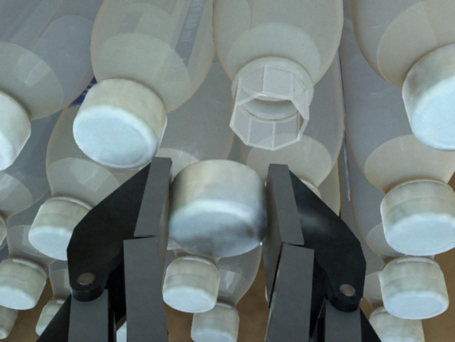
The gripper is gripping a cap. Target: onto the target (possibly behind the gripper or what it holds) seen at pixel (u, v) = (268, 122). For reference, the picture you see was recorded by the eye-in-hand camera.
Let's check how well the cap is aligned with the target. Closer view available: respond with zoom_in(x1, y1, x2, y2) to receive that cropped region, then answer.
zoom_in(130, 30, 370, 270)
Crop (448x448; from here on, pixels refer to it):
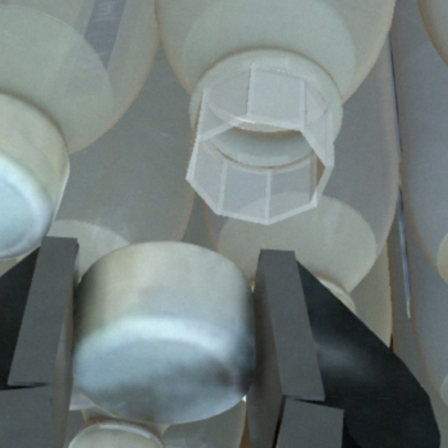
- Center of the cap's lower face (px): (165, 298)
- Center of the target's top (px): (258, 172)
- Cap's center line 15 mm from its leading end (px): (162, 367)
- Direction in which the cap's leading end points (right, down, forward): [0.01, -0.76, 0.65]
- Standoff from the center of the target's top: 17.7 mm
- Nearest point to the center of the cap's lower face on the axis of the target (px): (253, 244)
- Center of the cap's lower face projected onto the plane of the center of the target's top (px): (176, 228)

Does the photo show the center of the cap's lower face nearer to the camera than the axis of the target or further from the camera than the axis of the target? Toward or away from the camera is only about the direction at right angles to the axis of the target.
Further

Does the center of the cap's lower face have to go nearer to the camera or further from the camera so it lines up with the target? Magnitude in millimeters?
Nearer, 17.2 mm

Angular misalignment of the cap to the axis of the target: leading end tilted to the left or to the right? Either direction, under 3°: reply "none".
Left
